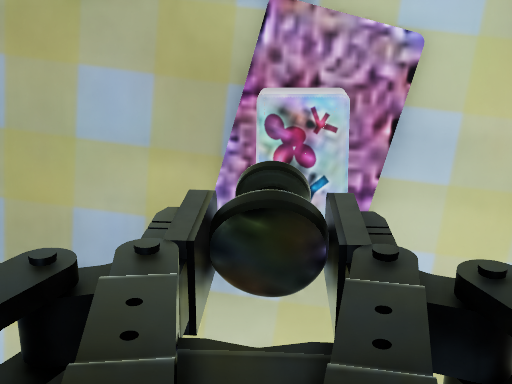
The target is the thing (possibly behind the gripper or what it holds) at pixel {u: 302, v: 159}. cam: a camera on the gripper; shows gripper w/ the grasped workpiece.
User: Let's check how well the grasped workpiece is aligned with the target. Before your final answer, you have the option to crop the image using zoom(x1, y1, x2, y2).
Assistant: zoom(110, 70, 380, 340)
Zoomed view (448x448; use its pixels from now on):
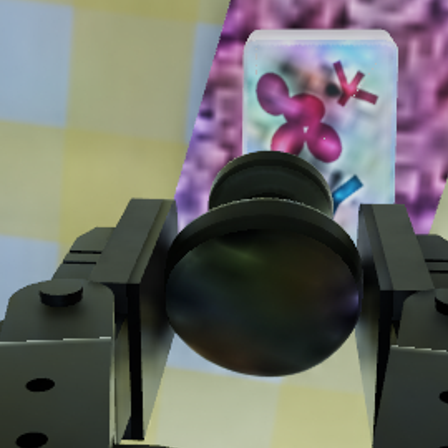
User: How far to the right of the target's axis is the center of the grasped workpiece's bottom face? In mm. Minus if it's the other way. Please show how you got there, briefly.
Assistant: Leading end at (271, 200), target at (318, 149)
Gap along the axis ≈ 31.2 mm
Pushed straight on, it lands at (276, 158)
Its miss has a component of 41.9 px left
Scale that way ≈ 5.06 px/mm
Offset = 41.9 / 5.06 = 8.3 mm
=> -8.3
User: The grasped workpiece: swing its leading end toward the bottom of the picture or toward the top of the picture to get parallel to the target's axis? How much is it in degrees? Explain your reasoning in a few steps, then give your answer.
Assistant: Leading end at (271, 200)
20 mm back along its center line: (267, 275)
If it were straight, that would be at (266, 236)
The difference has a component of 41.1 px toward the bottom of the picture
At about 6.26 px/mm, that's 41.1 / 6.26 = 6.6 mm
Its tail end leans asin(6.6 / 20) = 19° that way, so its leading end points toward the top of the picture
=> down, 19°
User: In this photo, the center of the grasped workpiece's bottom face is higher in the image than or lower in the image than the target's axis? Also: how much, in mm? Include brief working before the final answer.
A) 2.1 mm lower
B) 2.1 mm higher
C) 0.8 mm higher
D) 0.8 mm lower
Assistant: Leading end at (271, 200), target at (318, 149)
Gap along the axis ≈ 31.2 mm
Pushed straight on, it lands at (276, 158)
Its miss has a component of 10.3 px toward the bottom of the picture
Scale that way ≈ 4.93 px/mm
Offset = 10.3 / 4.93 = 2.1 mm
=> A
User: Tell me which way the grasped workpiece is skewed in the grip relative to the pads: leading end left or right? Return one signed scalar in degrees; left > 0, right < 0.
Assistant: 0
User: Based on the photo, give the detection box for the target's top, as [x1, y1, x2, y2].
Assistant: [241, 40, 399, 251]
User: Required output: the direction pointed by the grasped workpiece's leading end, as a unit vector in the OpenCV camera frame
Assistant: [0.05, -0.57, 0.82]
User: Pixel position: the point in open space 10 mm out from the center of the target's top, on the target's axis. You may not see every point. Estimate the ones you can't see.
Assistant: (319, 160)
